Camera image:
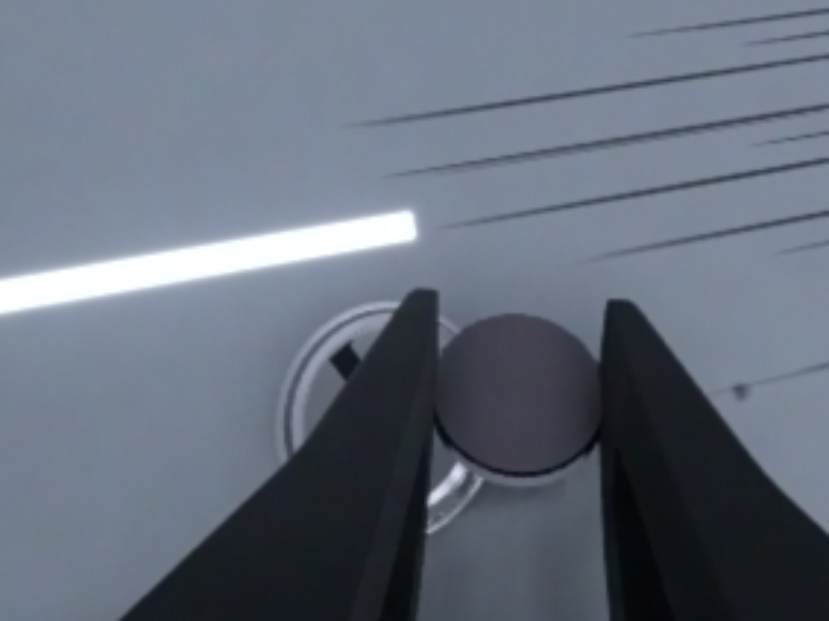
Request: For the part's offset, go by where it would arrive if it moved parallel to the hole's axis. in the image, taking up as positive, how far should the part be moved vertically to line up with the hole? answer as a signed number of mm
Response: -1.7 mm
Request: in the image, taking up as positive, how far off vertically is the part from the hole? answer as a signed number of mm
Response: +1.7 mm
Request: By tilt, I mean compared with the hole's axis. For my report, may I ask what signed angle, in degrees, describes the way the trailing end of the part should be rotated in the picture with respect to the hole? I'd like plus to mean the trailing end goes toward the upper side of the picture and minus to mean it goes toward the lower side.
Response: -30°
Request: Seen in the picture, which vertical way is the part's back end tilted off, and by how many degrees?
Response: Up, 30°
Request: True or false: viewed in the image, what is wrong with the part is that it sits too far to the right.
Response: True
